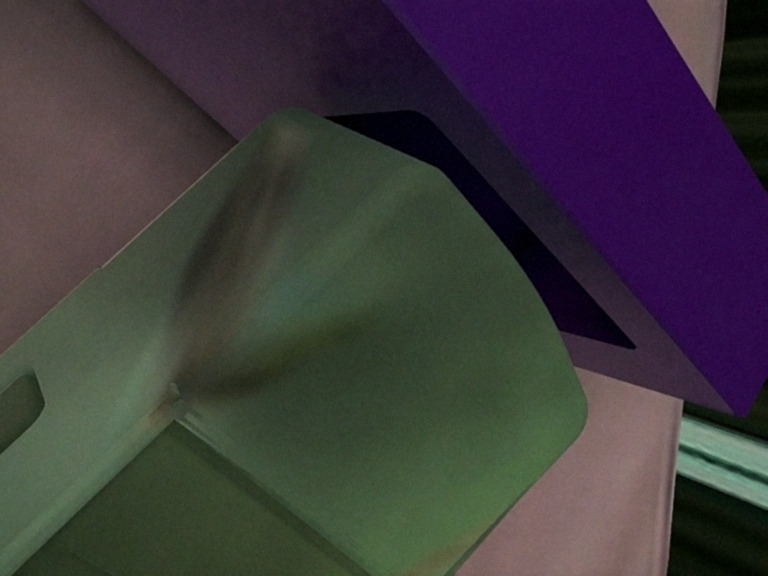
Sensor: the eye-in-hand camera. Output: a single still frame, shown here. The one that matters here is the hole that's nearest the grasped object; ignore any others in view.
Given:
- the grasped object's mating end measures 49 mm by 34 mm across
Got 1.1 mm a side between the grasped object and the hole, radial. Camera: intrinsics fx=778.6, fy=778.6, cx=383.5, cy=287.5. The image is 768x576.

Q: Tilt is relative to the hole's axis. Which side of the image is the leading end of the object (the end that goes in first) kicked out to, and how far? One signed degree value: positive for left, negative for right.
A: -12°
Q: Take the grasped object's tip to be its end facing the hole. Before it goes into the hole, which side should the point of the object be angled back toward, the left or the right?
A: It should be angled back toward the left.
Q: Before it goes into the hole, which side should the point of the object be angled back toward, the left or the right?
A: It should be angled back toward the left.
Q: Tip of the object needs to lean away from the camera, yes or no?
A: Yes
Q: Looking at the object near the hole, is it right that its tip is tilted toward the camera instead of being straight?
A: Yes
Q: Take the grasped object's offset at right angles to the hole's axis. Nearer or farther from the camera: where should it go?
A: farther
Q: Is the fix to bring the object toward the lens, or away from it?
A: Away from the lens, 11.2 mm.
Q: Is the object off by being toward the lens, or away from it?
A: Toward the lens, 11.2 mm.
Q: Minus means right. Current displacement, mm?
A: -1.1 mm
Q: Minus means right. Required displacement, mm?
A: 1.1 mm
